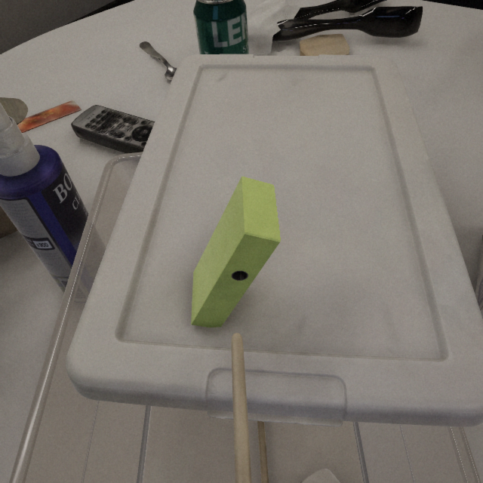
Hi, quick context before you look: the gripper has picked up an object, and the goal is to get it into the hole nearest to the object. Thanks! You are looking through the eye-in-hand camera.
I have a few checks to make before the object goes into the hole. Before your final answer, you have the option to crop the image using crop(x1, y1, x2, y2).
crop(130, 210, 300, 380)
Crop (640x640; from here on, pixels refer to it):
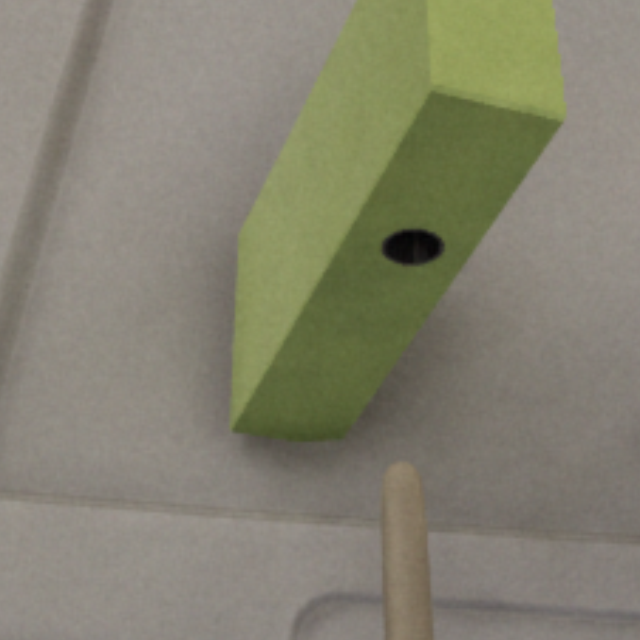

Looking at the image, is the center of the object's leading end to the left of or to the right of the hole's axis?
Left

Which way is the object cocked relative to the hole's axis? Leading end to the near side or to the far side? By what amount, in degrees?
Far side, 11°

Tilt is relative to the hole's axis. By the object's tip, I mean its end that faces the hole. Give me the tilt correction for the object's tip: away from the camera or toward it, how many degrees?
Toward the camera, 11°

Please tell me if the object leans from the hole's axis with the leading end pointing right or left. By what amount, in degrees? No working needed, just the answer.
Left, 1°

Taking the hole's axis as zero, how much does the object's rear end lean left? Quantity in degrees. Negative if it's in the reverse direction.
-1
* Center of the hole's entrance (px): (412, 247)
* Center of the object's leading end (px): (401, 472)
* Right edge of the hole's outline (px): (440, 246)
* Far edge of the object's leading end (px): (402, 485)
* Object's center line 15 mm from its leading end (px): (407, 597)
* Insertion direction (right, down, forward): [-0.03, -0.76, 0.65]
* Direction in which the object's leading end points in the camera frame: [-0.04, -0.62, 0.78]
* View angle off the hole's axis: 54°
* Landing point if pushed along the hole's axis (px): (394, 247)
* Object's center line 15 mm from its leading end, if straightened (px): (405, 613)
